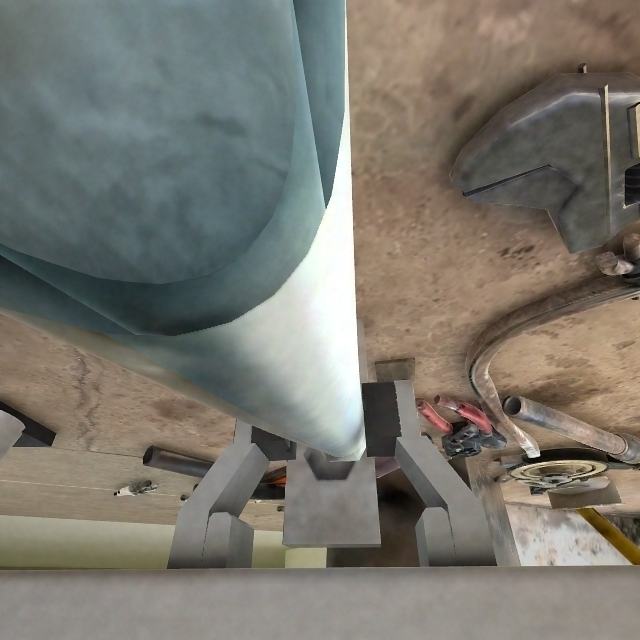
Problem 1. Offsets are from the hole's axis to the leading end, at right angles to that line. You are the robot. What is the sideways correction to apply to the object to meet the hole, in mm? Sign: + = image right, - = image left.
-9 mm
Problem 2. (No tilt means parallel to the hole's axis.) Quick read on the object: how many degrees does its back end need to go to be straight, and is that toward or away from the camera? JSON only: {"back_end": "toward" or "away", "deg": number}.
{"back_end": "away", "deg": 13}
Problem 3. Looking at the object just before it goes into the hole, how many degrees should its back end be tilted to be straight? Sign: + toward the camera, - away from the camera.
-13°
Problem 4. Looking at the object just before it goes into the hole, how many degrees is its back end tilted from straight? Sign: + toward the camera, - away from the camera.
+13°
